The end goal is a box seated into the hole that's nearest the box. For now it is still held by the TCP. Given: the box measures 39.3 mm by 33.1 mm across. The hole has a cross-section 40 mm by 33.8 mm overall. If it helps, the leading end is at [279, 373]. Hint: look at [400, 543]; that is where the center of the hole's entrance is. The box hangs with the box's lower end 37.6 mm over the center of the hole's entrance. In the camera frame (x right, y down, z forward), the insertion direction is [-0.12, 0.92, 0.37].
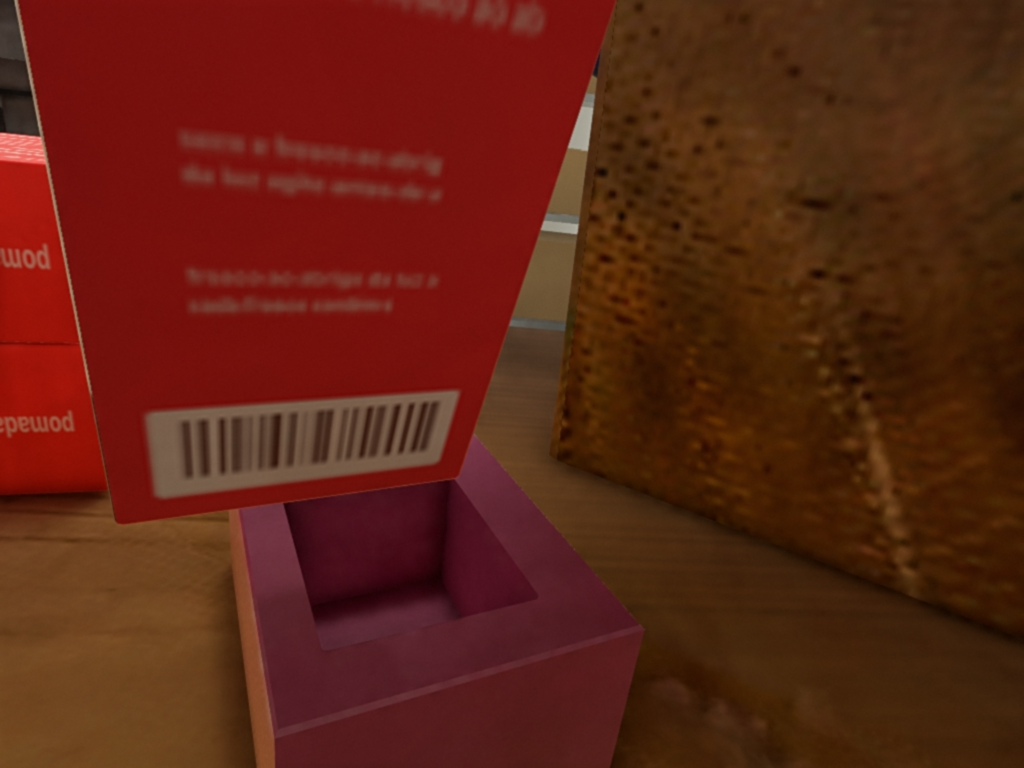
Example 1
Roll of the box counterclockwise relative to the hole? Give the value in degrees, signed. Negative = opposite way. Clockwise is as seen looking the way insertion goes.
1
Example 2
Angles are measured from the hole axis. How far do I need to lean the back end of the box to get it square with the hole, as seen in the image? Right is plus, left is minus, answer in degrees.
-5°
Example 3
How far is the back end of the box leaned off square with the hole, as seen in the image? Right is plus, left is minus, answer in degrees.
5°
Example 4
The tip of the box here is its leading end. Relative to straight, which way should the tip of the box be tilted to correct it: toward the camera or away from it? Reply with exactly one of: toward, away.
toward
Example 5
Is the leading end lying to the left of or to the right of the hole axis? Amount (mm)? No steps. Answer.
17.3 mm left
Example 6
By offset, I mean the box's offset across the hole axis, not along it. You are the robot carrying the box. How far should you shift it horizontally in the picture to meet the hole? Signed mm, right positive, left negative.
+17.3 mm
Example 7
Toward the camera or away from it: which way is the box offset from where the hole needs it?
Toward
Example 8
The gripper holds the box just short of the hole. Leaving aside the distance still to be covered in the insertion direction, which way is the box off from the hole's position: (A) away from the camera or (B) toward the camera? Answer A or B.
B
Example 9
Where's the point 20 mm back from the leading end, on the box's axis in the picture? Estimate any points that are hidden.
[288, 224]
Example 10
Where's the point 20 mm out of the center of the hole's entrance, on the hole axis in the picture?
[407, 440]
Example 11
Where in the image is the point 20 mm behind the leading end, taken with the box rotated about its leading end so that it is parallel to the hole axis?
[277, 202]
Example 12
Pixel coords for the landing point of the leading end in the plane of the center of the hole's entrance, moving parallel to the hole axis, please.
[283, 619]
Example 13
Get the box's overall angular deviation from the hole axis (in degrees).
20
